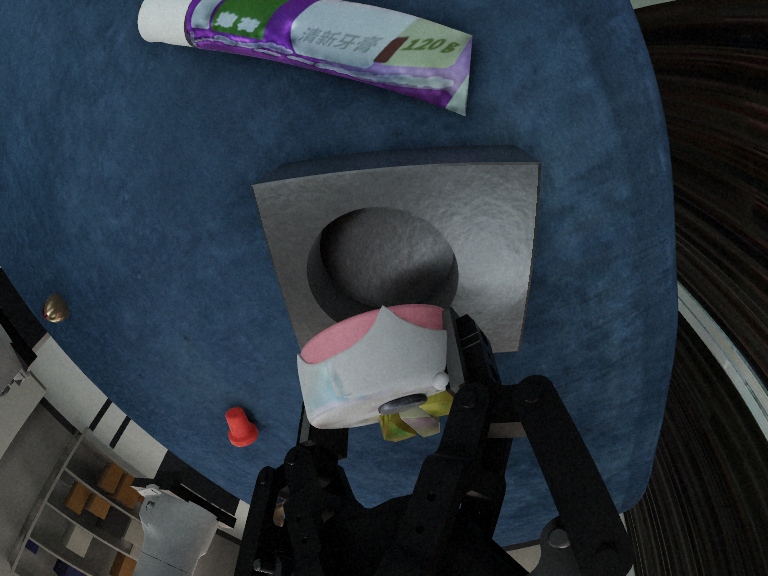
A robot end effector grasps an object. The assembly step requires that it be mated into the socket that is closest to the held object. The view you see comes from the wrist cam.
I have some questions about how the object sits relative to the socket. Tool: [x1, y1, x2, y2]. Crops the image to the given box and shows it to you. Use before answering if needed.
[220, 150, 560, 490]
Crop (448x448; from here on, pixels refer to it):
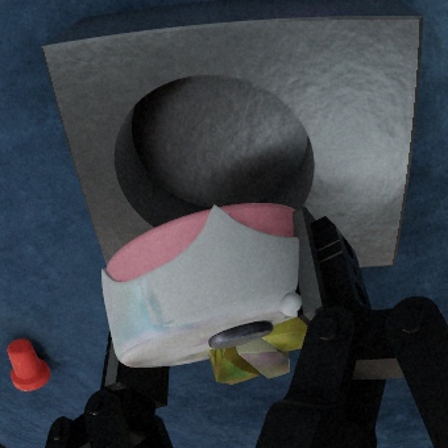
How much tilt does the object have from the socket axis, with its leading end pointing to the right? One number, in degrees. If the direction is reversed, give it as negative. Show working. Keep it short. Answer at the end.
Leading end at (206, 252)
30 mm back along its center line: (232, 340)
If it were straight, that would be at (195, 323)
The difference has a component of 40.5 px to the right
At about 3.42 px/mm, that's 40.5 / 3.42 = 11.8 mm
Its rear end leans asin(11.8 / 30) = 23° that way, so its leading end points to the left
=> -23
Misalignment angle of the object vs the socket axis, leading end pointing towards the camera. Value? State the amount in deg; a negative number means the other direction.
25
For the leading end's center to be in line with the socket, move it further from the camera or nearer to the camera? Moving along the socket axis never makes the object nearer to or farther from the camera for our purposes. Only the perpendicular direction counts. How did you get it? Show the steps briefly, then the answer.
Leading end at (206, 252), socket at (212, 171)
Gap along the axis ≈ 25.6 mm
Pushed straight in, it lands at (213, 206)
Its miss has a component of 34.4 px further from the camera
Scale that way ≈ 2.28 px/mm
Offset = 34.4 / 2.28 = 15.1 mm
=> nearer
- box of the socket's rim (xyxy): [114, 75, 314, 247]
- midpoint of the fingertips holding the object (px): (220, 275)
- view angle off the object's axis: 70°
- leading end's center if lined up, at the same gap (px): (205, 215)
